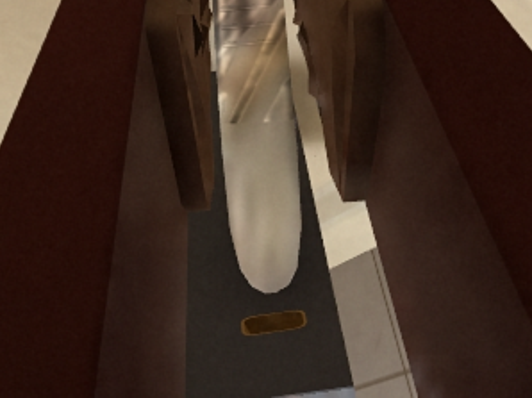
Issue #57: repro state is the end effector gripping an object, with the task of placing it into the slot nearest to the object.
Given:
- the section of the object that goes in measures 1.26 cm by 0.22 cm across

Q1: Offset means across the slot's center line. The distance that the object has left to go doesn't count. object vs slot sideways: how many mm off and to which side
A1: 3.2 mm, right
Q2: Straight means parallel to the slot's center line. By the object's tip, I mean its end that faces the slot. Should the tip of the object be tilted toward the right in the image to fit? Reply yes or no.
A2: yes
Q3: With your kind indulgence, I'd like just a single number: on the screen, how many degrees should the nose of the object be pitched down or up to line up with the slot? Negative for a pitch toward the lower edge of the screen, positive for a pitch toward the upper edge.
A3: +18°
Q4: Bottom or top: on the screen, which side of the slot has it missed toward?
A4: bottom
